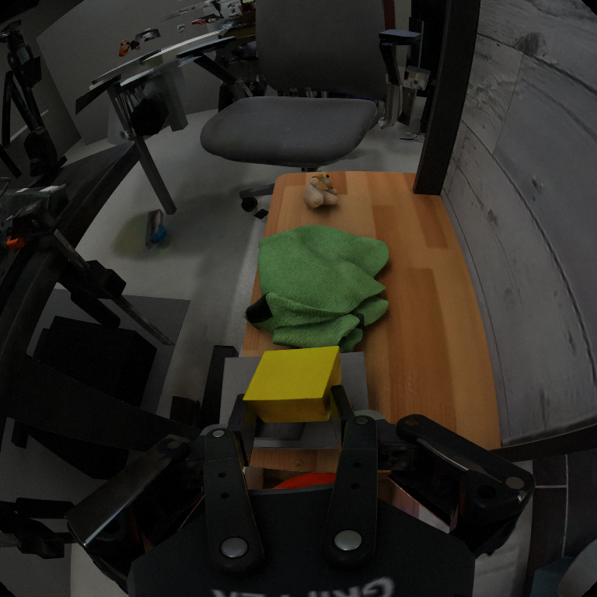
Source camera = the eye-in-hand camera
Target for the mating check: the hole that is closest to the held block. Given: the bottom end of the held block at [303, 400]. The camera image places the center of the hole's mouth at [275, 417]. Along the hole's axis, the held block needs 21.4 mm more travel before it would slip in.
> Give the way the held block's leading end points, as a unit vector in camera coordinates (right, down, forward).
[0.17, 0.63, 0.75]

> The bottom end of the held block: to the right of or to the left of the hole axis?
right

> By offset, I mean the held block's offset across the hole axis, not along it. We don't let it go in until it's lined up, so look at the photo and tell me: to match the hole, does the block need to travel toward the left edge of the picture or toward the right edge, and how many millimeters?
Toward the left edge, 21.6 mm

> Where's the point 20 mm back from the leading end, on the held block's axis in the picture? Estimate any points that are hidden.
[298, 389]

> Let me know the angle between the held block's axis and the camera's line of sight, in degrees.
21

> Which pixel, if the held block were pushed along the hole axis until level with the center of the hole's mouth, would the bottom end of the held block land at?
[306, 406]

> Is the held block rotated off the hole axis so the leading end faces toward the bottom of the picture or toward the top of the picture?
down

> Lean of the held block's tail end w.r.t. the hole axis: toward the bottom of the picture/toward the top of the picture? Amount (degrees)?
8° up

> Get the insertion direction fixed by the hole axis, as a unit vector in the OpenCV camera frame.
[0.11, 0.53, 0.84]

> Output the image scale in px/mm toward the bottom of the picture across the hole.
1.4

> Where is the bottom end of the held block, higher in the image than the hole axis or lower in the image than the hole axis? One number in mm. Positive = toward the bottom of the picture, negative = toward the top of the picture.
-6.9

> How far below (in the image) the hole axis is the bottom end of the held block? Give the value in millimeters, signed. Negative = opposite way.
-6.9

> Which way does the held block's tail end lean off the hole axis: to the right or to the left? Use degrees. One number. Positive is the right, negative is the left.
-3

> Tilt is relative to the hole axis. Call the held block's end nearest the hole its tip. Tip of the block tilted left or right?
Right
